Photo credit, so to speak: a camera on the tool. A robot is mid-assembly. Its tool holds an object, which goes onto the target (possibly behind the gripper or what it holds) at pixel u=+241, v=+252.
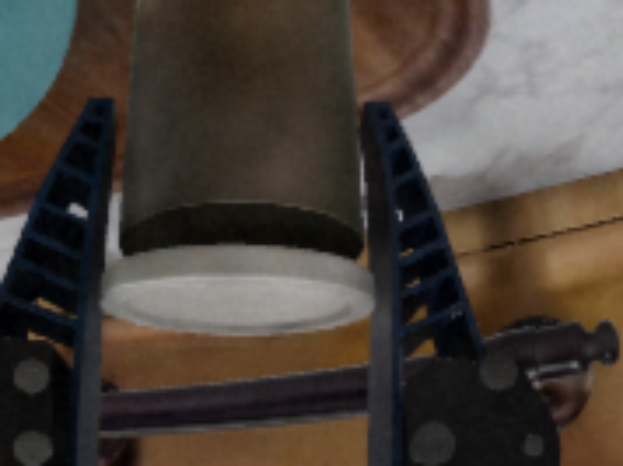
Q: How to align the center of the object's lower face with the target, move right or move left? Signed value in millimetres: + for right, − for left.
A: 0.5
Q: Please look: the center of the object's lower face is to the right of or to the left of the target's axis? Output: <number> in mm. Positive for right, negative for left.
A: -0.5
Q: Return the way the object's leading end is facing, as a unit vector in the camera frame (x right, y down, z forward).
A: [0.00, -0.90, 0.44]
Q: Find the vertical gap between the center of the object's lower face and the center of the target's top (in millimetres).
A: 4.6
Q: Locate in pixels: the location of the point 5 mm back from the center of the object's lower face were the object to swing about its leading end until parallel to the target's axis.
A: (237, 312)
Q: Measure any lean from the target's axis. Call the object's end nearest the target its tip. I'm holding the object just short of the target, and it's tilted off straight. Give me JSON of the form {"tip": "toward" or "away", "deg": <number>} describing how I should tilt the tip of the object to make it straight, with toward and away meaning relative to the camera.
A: {"tip": "away", "deg": 4.7}
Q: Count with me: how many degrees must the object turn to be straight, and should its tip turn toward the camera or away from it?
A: 4.7 degrees, away from the camera.
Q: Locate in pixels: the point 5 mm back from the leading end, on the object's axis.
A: (237, 312)
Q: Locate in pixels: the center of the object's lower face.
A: (237, 281)
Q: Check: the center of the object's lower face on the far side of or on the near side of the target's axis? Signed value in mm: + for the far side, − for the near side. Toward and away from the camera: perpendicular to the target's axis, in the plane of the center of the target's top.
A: 0.2
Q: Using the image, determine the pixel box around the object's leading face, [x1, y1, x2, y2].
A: [102, 243, 374, 308]
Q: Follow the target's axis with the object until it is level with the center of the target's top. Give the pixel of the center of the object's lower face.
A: (237, 253)
